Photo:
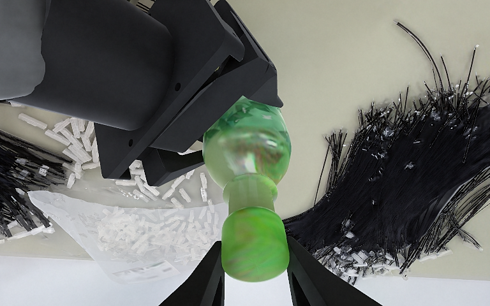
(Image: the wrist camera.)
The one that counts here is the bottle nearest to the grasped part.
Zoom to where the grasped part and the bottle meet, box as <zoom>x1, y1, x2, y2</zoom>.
<zoom>190, 170, 300, 280</zoom>
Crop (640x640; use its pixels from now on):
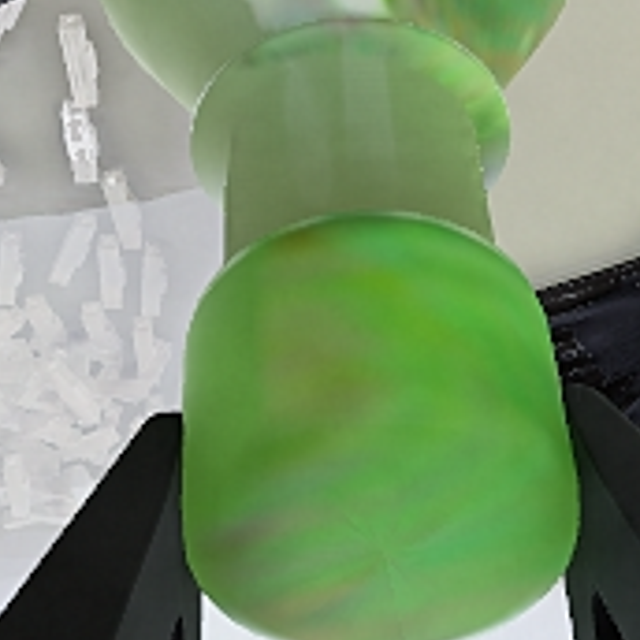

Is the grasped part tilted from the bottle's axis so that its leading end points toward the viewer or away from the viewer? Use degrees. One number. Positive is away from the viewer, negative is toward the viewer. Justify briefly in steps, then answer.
Leading end at (365, 340)
10 mm back along its center line: (373, 441)
If it were straight, that would be at (372, 449)
The difference has a component of 7.2 px toward the viewer
At about 7.32 px/mm, that's 7.2 / 7.32 = 1.0 mm
Its tail end leans asin(1.0 / 10) = 6° that way, so its leading end points away from the viewer
Final answer: 6

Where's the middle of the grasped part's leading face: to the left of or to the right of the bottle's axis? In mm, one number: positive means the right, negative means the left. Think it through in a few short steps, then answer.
Leading end at (365, 340), bottle at (361, 290)
Gap along the axis ≈ 5.6 mm
Pushed straight on, it lands at (362, 285)
Its miss has a component of 0.6 px to the right
Scale that way ≈ 11.49 px/mm
Offset = 0.6 / 11.49 = 0.1 mm
Final answer: 0.1

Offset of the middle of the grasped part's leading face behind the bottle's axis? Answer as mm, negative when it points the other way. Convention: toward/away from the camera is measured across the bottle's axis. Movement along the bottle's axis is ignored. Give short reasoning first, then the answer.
Leading end at (365, 340), bottle at (361, 290)
Gap along the axis ≈ 5.6 mm
Pushed straight on, it lands at (362, 285)
Its miss has a component of 5.3 px toward the viewer
Scale that way ≈ 7.31 px/mm
Offset = 5.3 / 7.31 = 0.7 mm
Final answer: -0.7

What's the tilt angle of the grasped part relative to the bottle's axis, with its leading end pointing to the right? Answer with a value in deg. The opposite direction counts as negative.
-1
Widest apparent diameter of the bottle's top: 278 px
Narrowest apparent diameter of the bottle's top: 175 px
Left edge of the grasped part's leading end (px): (186, 353)
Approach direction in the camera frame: [-0.03, -0.60, 0.80]
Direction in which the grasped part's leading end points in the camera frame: [-0.04, -0.51, 0.86]
